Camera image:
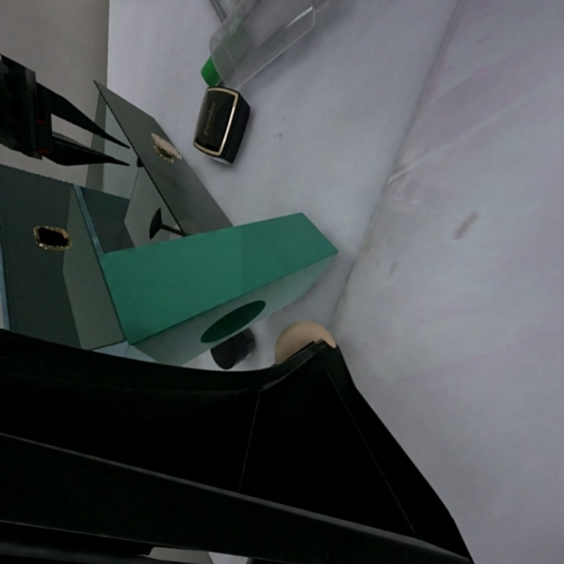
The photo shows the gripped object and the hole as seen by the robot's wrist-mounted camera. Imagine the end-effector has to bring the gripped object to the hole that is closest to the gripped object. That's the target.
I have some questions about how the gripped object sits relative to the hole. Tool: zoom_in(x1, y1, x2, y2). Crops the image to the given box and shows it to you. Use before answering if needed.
zoom_in(140, 180, 360, 400)
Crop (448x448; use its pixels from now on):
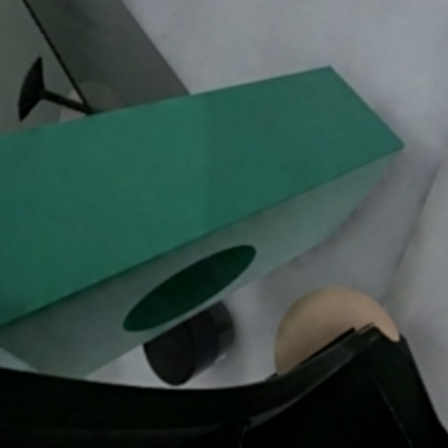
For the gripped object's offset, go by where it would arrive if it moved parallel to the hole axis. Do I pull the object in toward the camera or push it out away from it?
Pull it in toward the camera, 10 mm.
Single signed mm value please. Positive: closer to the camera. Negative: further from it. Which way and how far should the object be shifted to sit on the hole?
10
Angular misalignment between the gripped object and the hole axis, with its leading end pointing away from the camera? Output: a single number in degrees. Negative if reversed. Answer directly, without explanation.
-1
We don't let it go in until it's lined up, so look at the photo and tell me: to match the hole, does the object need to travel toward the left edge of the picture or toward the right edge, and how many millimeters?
Toward the left edge, 27 mm
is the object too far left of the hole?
no
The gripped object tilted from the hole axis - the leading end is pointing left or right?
right
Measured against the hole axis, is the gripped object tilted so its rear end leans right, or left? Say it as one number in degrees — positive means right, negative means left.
-2
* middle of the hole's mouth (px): [195, 288]
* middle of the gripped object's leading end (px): [301, 296]
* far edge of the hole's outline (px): [210, 298]
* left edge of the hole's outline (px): [129, 332]
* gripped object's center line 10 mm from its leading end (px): [318, 323]
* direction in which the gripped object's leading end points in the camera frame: [-0.54, -0.78, 0.30]
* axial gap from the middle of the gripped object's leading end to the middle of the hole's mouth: 20 mm
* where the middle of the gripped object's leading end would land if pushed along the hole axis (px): [269, 249]
